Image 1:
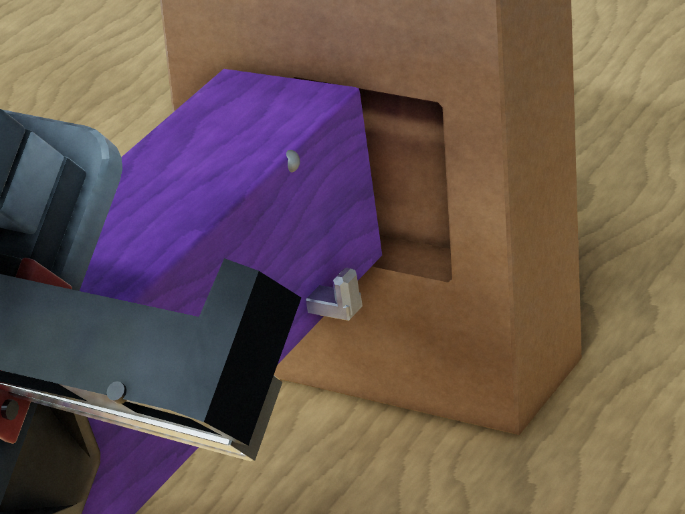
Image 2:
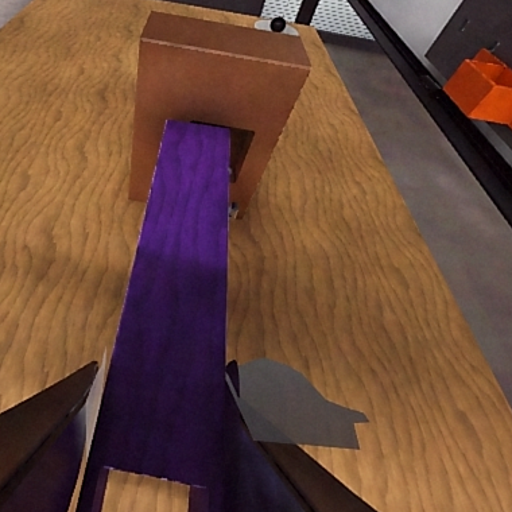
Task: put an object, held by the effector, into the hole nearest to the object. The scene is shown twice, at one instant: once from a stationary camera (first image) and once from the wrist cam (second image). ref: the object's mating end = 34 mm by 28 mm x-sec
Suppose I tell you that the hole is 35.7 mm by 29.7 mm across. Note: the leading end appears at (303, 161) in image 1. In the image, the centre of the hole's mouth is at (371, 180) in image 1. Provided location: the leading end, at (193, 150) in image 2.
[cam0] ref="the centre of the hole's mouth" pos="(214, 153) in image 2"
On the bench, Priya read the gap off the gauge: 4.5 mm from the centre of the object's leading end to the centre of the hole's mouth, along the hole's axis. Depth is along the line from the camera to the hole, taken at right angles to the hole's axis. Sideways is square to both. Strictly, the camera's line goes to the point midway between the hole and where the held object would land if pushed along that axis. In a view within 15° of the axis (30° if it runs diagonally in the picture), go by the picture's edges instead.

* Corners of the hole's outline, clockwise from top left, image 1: (289, 76), (442, 102), (452, 283), (305, 252)
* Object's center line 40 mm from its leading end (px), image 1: (184, 275)
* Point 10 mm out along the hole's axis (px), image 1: (344, 206)
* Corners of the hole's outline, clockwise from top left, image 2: (190, 119), (255, 131), (235, 183), (179, 173)
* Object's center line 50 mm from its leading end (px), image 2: (181, 245)
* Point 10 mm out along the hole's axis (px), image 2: (214, 168)
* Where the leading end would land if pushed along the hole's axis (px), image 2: (194, 144)
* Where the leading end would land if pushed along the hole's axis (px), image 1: (316, 150)
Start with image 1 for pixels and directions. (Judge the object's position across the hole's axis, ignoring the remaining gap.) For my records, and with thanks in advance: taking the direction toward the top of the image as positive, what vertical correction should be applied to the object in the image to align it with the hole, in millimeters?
-10.5 mm
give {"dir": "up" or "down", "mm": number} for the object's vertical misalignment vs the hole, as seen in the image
{"dir": "up", "mm": 10.5}
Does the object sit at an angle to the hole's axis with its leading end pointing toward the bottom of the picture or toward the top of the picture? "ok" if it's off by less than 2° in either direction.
ok
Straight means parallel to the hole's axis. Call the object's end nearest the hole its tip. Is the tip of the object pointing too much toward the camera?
Yes
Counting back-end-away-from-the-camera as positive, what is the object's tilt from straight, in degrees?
2 degrees
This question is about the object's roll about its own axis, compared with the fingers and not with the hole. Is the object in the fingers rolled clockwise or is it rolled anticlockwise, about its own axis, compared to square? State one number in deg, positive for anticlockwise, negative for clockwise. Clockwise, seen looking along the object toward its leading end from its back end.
3
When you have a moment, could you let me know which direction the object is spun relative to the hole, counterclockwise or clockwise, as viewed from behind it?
Counterclockwise
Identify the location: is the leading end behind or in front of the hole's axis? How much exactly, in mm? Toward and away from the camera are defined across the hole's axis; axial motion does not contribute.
Behind, 4.6 mm
